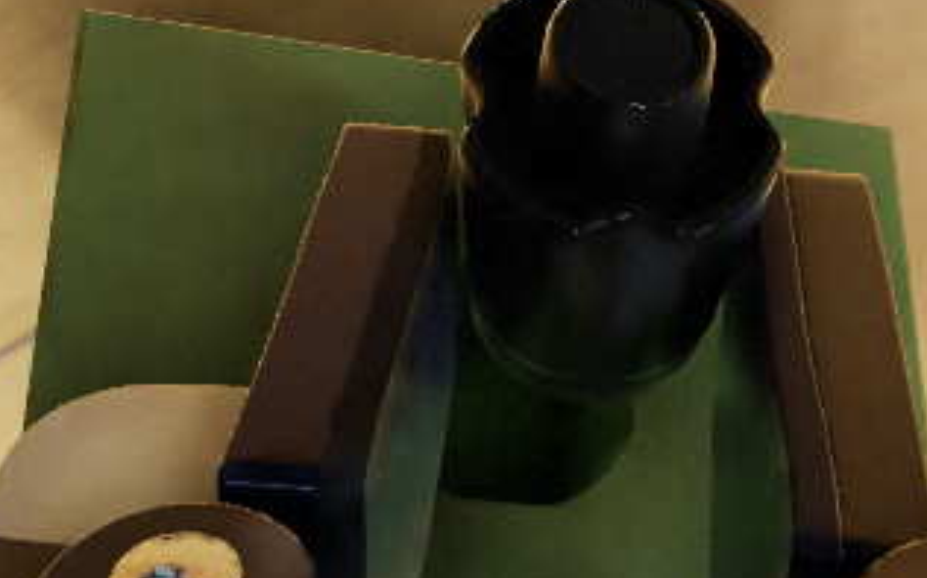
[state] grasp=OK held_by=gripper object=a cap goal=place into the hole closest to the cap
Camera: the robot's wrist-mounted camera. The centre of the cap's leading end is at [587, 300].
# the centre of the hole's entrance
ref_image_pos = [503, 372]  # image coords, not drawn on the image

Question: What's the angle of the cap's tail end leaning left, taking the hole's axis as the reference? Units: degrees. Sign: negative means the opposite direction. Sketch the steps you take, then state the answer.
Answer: Leading end at [587, 300]
20 mm back along its center line: [615, 130]
If it were straight, that would be at [693, 153]
The difference has a component of 74.5 px left
At about 16.82 px/mm, that's 74.5 / 16.82 = 4.4 mm
Its tail end leans asin(4.4 / 20) = 13° that way, so its leading end points right
So: +13
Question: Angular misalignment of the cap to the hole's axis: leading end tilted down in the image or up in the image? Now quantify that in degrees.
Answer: 3 degrees down
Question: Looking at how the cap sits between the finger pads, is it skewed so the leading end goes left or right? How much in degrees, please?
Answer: 1 degree left
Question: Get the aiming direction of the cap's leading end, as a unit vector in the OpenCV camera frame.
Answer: [-0.03, 0.52, 0.85]
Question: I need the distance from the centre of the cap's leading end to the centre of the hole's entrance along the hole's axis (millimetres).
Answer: 13.6
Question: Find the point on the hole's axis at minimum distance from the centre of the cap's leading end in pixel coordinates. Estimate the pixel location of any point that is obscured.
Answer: [556, 293]
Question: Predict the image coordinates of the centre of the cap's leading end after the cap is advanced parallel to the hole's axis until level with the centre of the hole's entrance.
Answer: [531, 377]
